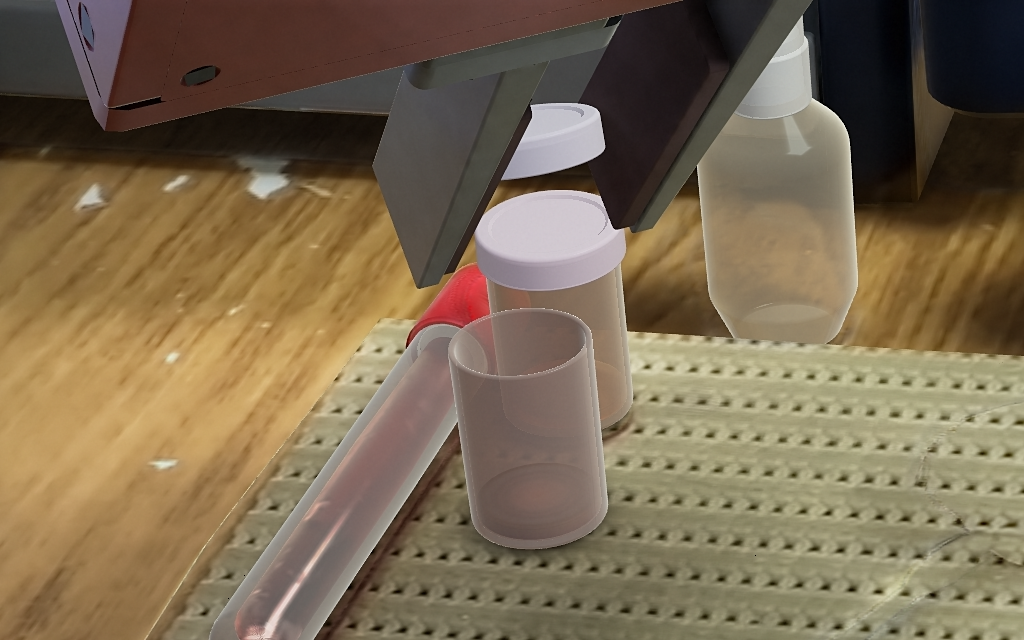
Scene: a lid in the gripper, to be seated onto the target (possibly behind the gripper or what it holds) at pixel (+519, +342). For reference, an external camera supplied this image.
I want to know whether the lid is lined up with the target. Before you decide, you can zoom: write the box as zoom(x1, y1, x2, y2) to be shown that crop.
zoom(420, 60, 830, 470)
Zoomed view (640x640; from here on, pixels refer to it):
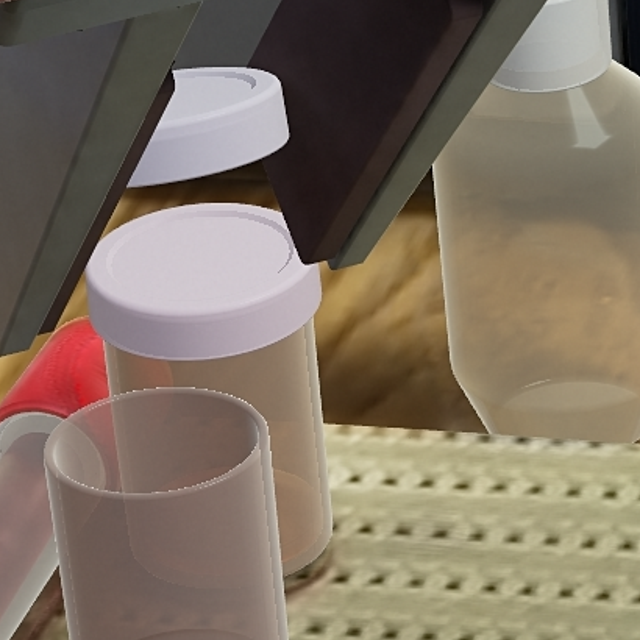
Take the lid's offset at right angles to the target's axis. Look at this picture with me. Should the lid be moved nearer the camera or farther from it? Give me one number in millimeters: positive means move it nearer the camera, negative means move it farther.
+3.5 mm
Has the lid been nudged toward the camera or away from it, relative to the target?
Away from it
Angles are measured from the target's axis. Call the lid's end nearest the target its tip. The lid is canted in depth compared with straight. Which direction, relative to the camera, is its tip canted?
Toward the camera
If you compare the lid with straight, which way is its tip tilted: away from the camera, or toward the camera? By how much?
Toward the camera, 13 degrees
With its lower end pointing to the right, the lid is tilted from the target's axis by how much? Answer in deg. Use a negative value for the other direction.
+2
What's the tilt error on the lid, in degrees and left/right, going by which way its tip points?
2° right
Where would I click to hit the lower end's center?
(163, 155)
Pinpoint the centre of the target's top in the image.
(155, 440)
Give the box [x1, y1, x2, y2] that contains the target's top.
[43, 385, 268, 497]
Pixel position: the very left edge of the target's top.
(42, 453)
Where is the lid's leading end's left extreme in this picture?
(37, 175)
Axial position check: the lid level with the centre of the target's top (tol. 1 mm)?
No
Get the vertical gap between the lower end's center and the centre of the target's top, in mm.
27.7 mm
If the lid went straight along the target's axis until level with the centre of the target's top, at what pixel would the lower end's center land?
(193, 417)
